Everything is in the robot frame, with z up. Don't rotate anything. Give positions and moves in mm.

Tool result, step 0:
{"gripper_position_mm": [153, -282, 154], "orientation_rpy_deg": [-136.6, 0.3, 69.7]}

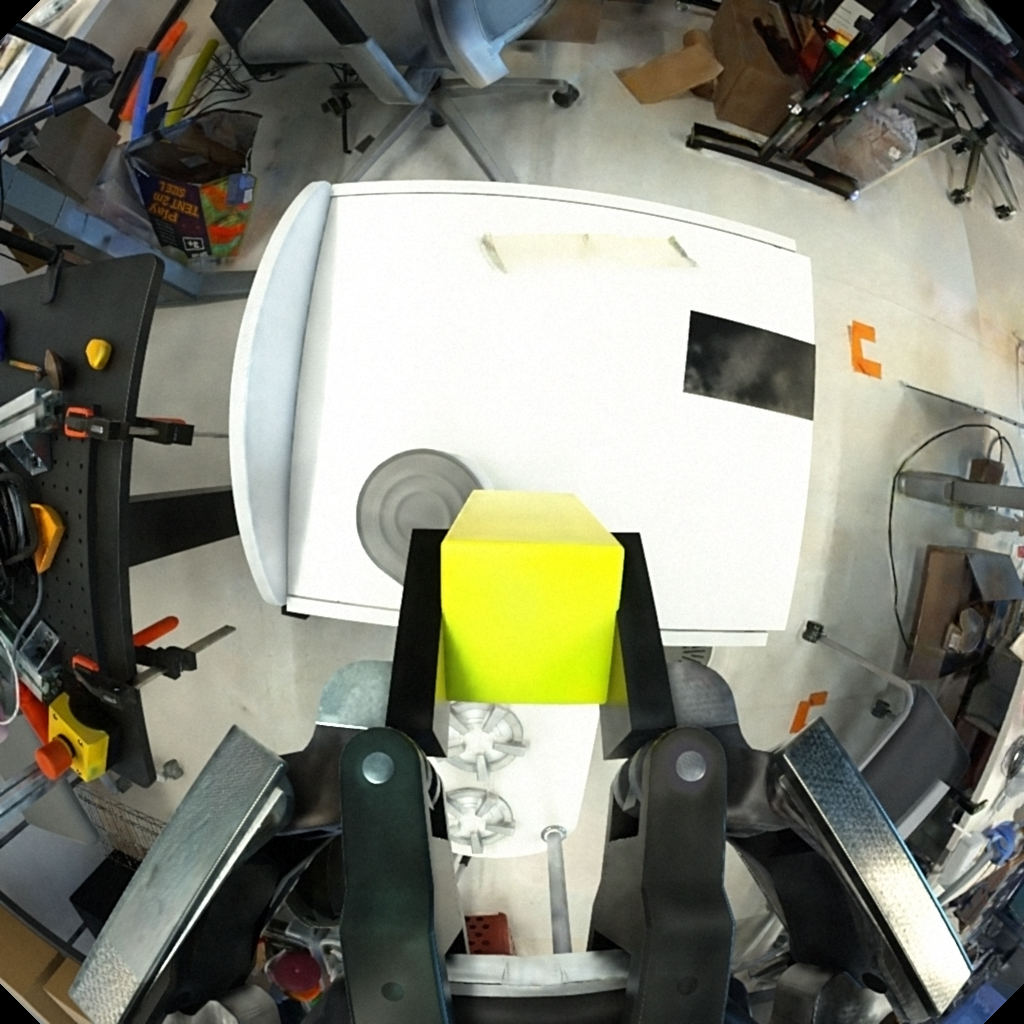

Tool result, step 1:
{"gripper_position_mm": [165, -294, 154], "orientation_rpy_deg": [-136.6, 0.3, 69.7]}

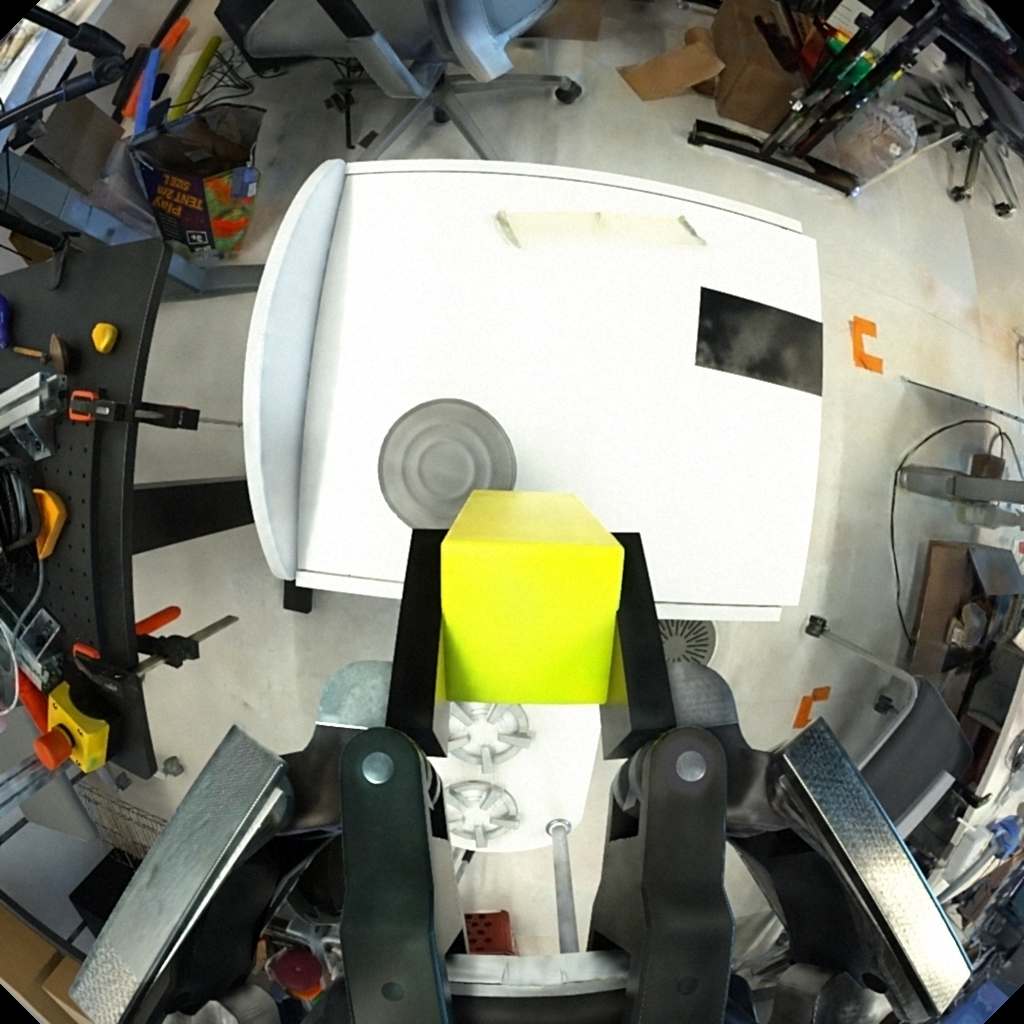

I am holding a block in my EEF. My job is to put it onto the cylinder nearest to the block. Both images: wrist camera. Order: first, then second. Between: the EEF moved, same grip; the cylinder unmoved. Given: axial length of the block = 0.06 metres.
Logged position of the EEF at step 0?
[153, -282, 154]
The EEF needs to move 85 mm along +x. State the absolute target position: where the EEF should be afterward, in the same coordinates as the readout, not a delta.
[250, -294, 154]
